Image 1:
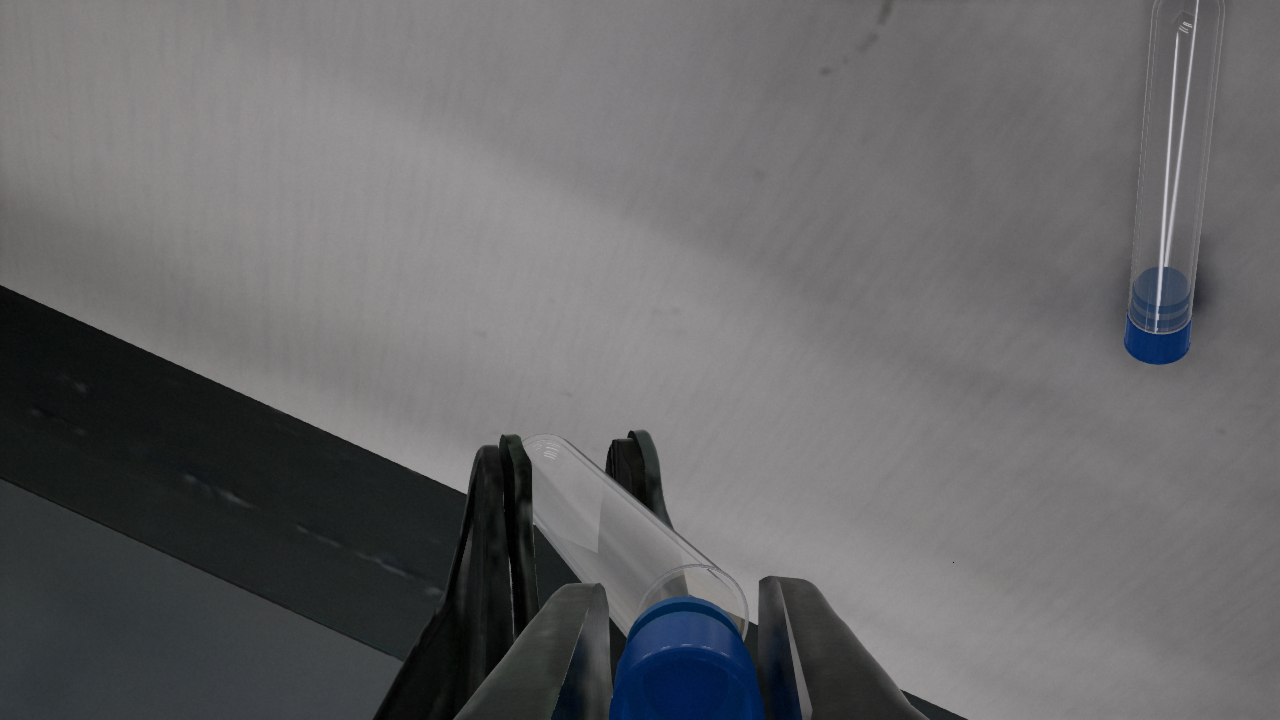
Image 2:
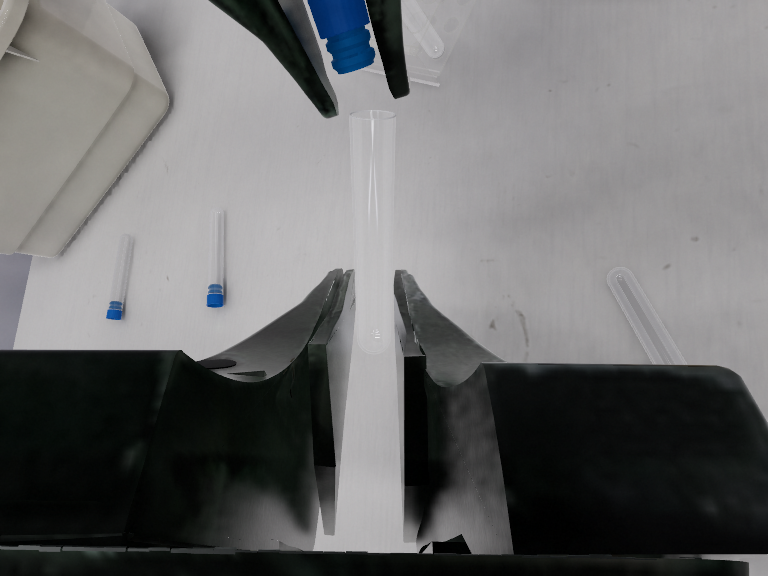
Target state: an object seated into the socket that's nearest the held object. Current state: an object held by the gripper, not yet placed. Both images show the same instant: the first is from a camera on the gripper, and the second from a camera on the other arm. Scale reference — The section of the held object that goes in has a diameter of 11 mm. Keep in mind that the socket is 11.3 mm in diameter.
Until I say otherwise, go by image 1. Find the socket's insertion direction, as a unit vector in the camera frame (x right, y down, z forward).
[-0.27, -0.14, 0.95]

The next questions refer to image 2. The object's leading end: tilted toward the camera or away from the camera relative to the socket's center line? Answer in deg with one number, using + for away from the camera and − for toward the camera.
1

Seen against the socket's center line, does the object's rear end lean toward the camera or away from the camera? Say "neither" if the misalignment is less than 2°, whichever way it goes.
neither

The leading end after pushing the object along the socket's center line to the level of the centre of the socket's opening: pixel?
(357, 113)

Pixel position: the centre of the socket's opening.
(372, 114)

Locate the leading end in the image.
(356, 68)

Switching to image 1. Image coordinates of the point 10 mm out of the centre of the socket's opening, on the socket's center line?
(723, 655)

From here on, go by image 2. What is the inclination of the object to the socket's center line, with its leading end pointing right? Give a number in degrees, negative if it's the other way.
16

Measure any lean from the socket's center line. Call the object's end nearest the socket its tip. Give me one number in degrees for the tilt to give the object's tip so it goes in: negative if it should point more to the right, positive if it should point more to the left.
+16°

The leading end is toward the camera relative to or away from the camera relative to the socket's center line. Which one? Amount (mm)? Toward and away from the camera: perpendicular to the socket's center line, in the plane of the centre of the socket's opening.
1.7 mm away

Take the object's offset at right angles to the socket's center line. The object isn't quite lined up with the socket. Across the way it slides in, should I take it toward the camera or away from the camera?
toward

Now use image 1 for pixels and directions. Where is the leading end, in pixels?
(684, 647)

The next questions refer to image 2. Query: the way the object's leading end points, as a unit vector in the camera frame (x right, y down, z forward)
[0.28, 0.81, 0.52]

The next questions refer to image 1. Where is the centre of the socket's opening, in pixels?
(692, 623)

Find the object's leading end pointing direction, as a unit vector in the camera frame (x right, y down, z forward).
[0.02, -0.18, 0.98]

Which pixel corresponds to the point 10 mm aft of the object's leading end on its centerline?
(685, 690)

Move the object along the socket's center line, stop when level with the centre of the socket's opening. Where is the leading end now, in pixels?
(653, 613)

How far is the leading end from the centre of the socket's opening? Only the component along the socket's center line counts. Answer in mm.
10.5 mm

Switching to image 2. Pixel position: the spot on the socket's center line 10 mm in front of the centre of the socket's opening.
(372, 71)

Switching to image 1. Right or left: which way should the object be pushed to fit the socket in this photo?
It should be pushed to the right.

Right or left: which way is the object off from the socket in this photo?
It's off to the left.
